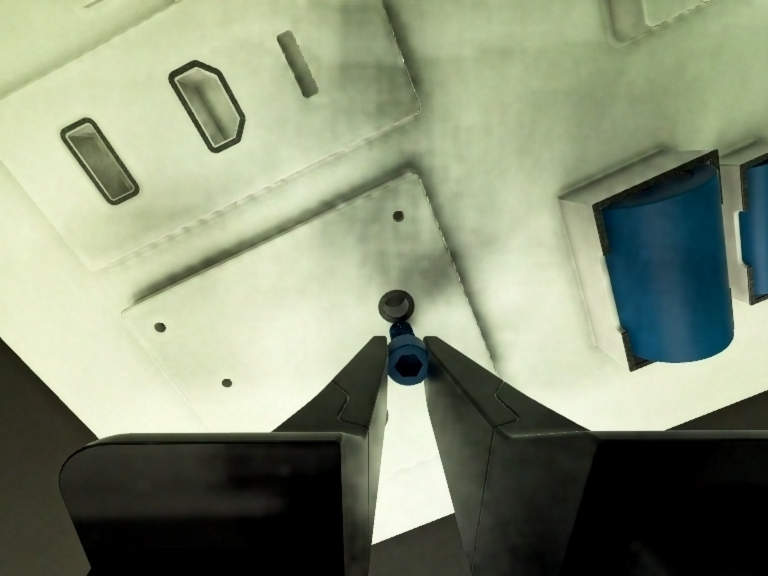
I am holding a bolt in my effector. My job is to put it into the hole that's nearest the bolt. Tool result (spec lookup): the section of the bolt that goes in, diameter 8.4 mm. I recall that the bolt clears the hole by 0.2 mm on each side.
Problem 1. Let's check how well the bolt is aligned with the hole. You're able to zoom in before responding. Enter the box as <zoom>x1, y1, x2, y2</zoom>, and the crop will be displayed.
<zoom>310, 280, 460, 430</zoom>
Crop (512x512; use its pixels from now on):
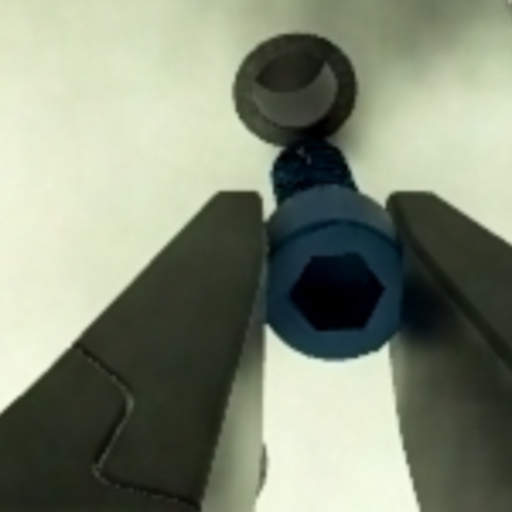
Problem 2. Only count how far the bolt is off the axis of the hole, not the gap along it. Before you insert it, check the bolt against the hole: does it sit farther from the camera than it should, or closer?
Farther
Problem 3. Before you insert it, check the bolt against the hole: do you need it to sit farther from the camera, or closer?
Closer
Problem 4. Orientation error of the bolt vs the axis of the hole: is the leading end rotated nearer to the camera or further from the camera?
further
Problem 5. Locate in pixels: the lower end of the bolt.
[309, 174]
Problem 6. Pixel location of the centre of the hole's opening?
[295, 91]
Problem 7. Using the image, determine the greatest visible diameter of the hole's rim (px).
84
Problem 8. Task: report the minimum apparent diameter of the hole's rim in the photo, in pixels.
77
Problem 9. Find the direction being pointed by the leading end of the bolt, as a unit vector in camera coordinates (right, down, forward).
[-0.02, -0.21, 0.98]
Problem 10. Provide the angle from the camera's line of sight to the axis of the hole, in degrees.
24
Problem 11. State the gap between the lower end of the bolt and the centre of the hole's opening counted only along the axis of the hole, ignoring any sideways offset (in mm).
2.1
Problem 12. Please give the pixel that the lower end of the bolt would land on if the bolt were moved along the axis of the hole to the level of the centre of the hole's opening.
[307, 164]
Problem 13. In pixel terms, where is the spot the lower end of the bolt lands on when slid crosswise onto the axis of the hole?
[297, 99]
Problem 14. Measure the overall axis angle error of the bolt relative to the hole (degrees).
8
